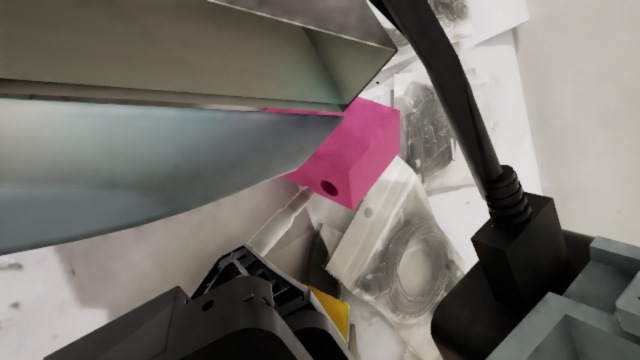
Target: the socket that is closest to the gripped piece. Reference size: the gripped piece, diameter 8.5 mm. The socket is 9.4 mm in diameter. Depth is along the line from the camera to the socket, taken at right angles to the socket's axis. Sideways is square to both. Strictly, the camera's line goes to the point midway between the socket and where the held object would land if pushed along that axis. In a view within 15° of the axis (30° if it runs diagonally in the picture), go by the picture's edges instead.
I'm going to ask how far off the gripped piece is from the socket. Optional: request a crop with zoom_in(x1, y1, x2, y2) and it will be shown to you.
zoom_in(270, 140, 370, 240)
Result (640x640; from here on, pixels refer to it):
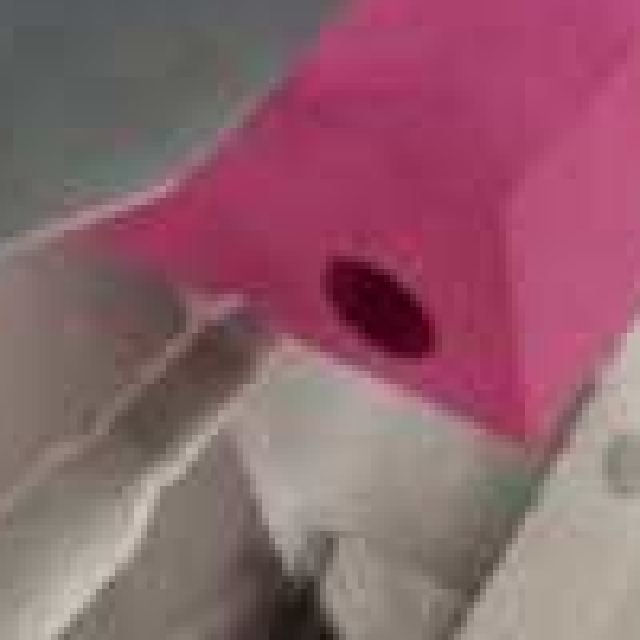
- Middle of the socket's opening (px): x=378, y=309
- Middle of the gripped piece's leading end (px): x=253, y=324
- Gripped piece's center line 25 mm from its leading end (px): x=27, y=571
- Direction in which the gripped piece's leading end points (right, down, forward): [0.58, -0.64, 0.50]
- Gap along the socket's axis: 2.6 mm
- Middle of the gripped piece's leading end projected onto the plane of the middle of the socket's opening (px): x=275, y=299
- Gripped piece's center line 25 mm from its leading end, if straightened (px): x=30, y=577
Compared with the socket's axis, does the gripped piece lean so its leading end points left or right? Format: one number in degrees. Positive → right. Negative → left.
1
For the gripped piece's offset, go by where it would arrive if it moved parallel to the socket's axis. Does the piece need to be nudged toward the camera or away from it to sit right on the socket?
Toward it
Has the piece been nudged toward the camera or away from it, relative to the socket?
Away from it
